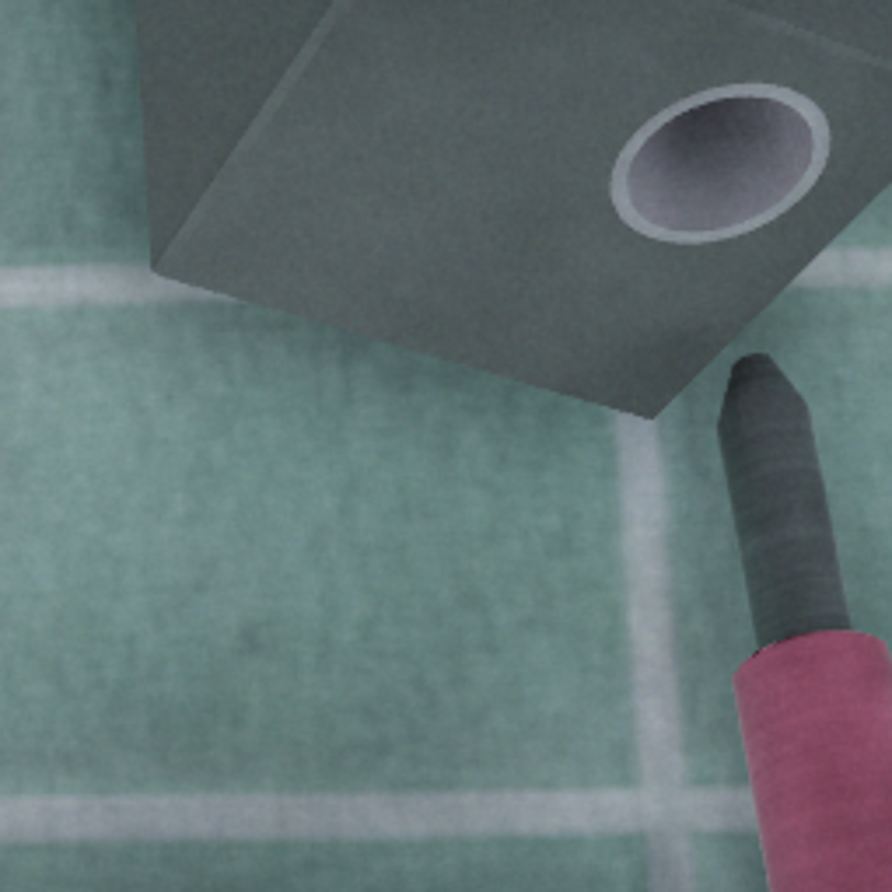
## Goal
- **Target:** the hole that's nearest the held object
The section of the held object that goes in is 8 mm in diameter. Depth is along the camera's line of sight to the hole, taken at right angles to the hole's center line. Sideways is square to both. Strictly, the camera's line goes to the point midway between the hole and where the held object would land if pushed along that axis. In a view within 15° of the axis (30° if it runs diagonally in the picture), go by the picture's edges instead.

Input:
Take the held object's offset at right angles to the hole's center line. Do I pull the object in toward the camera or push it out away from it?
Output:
Pull it in toward the camera, 10.0 mm.

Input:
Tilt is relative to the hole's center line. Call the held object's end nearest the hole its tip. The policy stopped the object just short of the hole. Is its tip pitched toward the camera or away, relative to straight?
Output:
Its tip is pitched toward the camera.

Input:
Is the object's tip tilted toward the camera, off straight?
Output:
Yes.
